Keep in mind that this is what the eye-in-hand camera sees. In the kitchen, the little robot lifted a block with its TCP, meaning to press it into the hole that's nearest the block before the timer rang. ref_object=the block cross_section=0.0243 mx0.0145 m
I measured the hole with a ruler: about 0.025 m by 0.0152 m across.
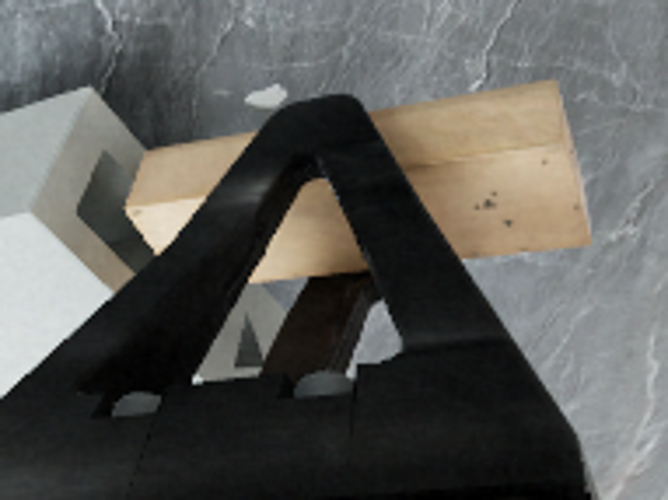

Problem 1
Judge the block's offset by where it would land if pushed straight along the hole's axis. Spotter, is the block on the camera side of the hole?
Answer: No

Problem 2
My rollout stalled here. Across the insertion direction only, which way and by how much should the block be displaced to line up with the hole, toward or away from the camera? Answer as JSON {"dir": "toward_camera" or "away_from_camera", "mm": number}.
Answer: {"dir": "toward_camera", "mm": 5.9}

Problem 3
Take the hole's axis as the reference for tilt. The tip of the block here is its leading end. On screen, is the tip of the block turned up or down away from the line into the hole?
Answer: up

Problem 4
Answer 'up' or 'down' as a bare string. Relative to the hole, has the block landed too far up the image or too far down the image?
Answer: down

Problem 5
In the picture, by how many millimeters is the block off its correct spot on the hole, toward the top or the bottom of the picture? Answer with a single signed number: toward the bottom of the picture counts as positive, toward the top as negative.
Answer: +1.2 mm

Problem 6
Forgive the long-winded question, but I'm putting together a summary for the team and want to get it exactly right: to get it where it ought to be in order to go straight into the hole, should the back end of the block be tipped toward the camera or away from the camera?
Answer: Toward
